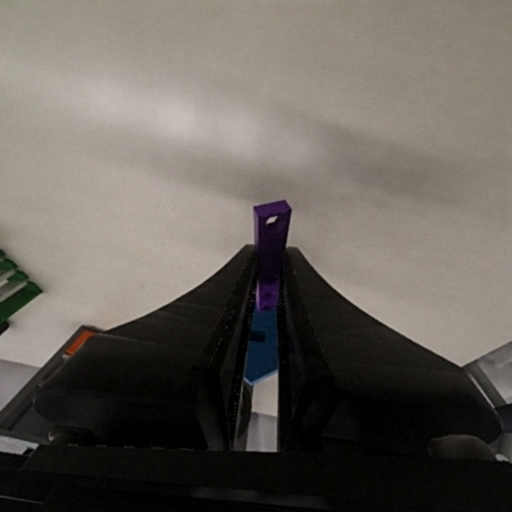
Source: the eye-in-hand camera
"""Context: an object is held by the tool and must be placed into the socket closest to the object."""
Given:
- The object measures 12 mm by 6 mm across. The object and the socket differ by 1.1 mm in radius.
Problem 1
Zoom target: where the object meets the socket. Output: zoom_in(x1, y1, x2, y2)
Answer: zoom_in(210, 250, 330, 370)
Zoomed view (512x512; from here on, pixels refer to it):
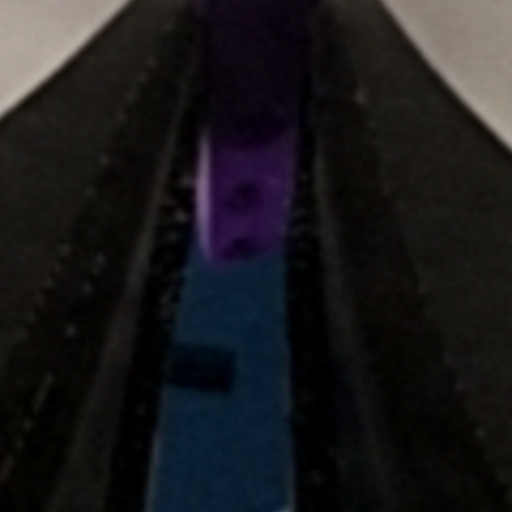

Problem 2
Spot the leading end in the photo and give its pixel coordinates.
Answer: (239, 243)

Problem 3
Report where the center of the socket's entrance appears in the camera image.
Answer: (195, 366)

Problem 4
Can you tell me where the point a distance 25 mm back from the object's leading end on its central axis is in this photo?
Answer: (244, 171)

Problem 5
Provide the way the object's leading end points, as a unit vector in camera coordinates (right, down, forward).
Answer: [0.02, 0.60, 0.80]

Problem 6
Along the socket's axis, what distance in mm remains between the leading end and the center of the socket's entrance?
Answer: Unclear from this far: about 26 to 44 mm. A closer look would help.

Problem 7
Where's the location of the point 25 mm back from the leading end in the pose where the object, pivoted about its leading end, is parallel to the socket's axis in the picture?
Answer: (241, 166)

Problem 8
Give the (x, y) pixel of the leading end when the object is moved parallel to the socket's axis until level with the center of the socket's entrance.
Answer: (238, 317)

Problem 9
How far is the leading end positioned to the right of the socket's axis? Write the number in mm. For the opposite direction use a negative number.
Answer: 8.5

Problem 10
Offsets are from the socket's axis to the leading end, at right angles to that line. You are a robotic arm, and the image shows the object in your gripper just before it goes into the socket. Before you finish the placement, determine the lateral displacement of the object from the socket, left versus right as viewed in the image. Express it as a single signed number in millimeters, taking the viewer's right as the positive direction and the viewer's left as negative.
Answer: +8.5 mm

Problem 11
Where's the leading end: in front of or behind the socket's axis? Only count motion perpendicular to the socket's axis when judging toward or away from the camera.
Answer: Behind

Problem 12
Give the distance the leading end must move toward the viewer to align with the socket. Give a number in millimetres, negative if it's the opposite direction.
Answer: 8.9

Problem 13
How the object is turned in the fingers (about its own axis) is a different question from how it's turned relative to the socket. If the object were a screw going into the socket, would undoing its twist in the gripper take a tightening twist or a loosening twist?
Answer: It would take a tightening twist of 22 degrees.

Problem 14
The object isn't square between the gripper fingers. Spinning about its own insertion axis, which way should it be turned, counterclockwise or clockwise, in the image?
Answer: clockwise

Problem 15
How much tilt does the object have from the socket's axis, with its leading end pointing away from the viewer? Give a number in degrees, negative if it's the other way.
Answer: 2

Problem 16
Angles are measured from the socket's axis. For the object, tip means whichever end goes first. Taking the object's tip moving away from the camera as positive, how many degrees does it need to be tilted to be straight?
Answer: -2°

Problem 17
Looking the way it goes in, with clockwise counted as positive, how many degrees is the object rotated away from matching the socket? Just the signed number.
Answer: -24

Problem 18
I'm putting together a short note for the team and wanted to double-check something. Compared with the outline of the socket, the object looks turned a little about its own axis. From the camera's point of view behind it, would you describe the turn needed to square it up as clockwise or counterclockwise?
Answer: Clockwise
